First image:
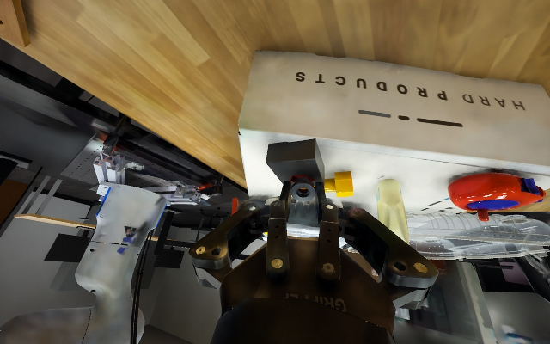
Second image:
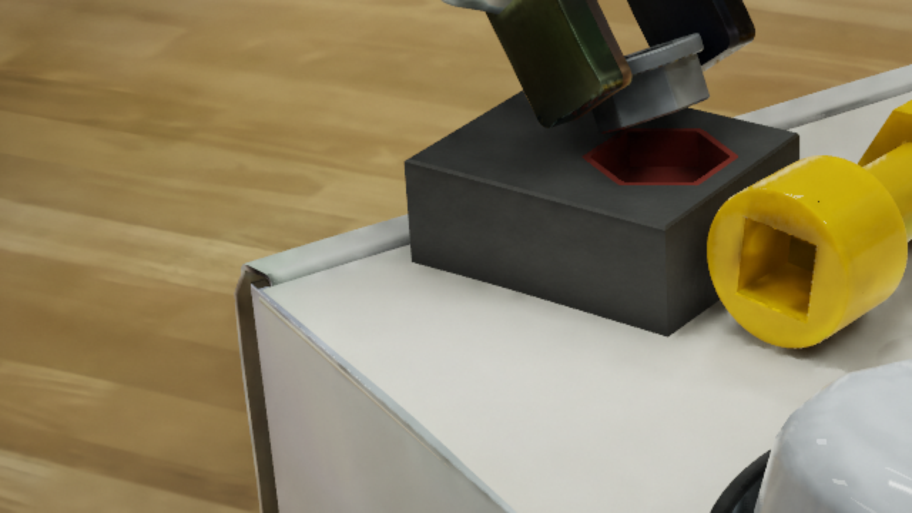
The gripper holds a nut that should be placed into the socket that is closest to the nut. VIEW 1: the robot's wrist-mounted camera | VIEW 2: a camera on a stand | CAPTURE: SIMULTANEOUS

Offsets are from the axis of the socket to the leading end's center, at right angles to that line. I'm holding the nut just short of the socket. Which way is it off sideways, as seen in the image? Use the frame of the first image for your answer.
Right.
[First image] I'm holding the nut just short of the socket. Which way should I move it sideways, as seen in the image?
Left.
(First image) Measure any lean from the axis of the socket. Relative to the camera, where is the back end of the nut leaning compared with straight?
Toward the camera
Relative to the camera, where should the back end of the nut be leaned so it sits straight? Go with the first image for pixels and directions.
Away from the camera
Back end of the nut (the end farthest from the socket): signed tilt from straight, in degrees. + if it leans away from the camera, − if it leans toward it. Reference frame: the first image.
-27°
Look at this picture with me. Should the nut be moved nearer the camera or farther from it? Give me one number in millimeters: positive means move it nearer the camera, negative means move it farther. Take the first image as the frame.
-3.1 mm
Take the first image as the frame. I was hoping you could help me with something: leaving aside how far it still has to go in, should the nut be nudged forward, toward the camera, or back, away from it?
back
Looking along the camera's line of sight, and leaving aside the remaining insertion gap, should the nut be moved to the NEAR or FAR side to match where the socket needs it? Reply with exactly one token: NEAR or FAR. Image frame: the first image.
FAR
